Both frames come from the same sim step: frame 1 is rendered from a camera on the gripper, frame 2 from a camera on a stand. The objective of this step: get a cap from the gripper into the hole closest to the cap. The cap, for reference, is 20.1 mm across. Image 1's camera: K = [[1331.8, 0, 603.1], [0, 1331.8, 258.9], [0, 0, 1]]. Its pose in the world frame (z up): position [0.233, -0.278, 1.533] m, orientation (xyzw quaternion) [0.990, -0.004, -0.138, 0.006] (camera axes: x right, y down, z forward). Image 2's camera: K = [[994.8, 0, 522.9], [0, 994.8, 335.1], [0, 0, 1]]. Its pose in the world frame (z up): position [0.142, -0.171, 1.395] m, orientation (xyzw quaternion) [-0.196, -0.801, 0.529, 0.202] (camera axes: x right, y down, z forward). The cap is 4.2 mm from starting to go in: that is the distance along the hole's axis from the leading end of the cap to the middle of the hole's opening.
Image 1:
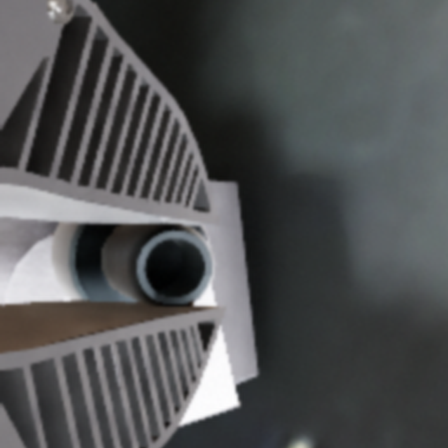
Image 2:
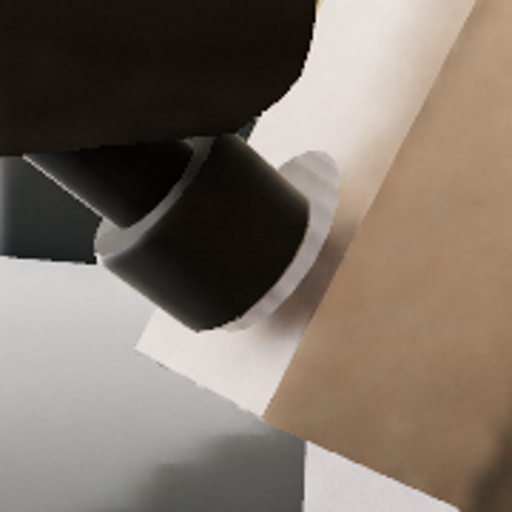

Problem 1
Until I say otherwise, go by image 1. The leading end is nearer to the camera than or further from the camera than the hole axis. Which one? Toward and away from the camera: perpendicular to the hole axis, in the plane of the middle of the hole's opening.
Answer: further

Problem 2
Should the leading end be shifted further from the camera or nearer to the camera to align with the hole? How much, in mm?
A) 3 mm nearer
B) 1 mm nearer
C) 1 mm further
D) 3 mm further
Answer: A

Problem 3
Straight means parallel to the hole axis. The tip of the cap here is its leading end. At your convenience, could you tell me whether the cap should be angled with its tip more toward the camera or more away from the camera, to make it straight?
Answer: Toward

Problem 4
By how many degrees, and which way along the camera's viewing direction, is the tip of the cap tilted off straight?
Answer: 8° away from the camera
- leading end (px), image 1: (120, 252)
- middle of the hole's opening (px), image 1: (90, 308)
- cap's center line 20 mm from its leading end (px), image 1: (154, 262)
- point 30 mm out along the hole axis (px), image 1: (172, 315)
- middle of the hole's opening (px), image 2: (271, 238)
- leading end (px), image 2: (251, 264)
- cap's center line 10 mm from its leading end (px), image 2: (183, 209)
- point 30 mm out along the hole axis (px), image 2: (41, 102)
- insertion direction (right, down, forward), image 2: [0.64, 0.42, 0.64]
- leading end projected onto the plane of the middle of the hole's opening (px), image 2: (280, 281)
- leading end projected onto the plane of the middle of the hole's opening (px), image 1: (109, 252)
